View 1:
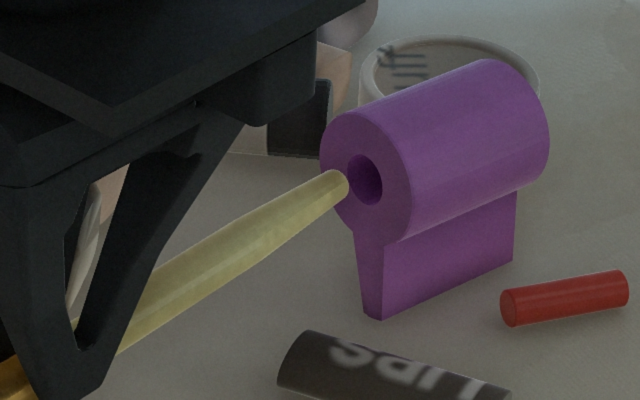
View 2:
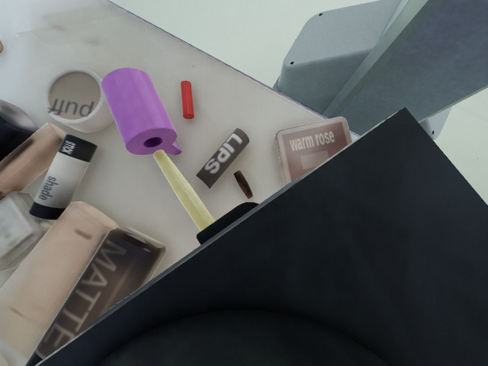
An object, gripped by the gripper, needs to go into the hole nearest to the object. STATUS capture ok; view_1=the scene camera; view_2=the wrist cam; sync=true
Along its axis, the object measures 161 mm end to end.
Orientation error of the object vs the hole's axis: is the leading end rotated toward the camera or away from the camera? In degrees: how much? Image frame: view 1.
6.5° away
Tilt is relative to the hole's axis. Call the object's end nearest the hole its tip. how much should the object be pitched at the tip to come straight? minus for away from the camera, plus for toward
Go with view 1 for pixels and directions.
+6.5°
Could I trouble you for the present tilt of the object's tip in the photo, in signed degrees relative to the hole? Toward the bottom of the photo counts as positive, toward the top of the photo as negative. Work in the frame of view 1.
-8.2°
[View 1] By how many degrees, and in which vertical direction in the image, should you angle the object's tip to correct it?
8.2° down
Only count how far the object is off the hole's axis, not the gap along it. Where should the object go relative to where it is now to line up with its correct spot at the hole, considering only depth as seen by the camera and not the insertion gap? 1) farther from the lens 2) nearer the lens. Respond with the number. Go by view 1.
1
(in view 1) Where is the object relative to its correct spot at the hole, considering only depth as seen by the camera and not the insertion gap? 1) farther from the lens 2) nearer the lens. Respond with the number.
2
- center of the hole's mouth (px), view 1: (364, 179)
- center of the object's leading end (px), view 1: (339, 182)
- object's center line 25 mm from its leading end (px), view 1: (268, 228)
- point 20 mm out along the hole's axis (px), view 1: (298, 207)
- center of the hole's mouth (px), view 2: (153, 142)
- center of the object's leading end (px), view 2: (157, 152)
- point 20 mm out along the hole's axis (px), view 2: (165, 169)
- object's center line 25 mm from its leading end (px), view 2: (180, 184)
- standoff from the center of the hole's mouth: 8.9 mm
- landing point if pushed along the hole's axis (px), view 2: (152, 140)
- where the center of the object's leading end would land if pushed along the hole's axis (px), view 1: (368, 170)
